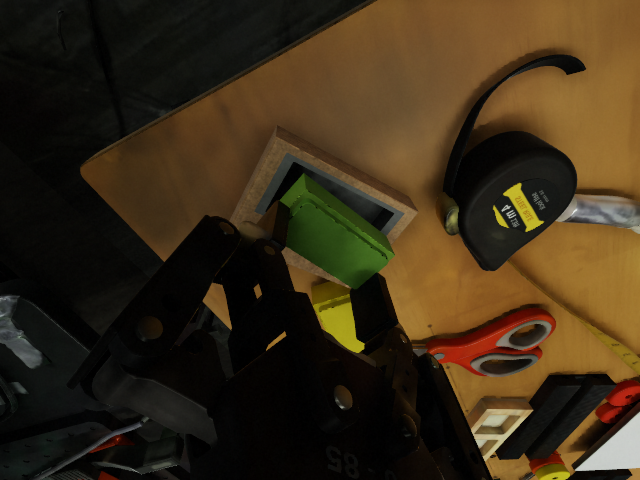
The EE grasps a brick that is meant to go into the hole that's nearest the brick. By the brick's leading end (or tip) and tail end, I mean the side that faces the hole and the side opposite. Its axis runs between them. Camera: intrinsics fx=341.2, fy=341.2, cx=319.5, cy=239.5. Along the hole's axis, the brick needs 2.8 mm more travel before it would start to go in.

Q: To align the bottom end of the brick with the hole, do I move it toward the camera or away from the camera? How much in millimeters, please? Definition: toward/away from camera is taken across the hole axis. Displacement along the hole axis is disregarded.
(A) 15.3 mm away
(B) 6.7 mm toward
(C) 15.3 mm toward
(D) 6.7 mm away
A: B
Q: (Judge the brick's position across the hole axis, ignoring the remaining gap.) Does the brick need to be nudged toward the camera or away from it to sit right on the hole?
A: Toward it
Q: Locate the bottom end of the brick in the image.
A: [329, 225]
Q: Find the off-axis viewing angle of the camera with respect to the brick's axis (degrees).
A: 31.8°
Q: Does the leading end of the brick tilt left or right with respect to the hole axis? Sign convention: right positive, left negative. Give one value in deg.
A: -0.5
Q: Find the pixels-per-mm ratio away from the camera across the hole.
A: 1.5
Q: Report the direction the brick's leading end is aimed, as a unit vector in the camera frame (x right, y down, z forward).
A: [-0.08, -0.55, 0.83]
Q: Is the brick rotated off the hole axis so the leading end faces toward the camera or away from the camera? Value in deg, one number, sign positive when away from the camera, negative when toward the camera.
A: +0.7
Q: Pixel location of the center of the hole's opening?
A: [331, 212]
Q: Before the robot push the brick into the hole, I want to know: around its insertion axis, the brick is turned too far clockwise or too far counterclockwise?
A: Too far clockwise
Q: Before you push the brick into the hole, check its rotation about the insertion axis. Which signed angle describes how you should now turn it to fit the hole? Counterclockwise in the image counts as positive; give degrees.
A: +10.8°
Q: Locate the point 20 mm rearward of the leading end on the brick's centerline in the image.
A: [333, 245]
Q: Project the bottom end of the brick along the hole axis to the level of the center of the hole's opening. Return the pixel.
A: [328, 223]
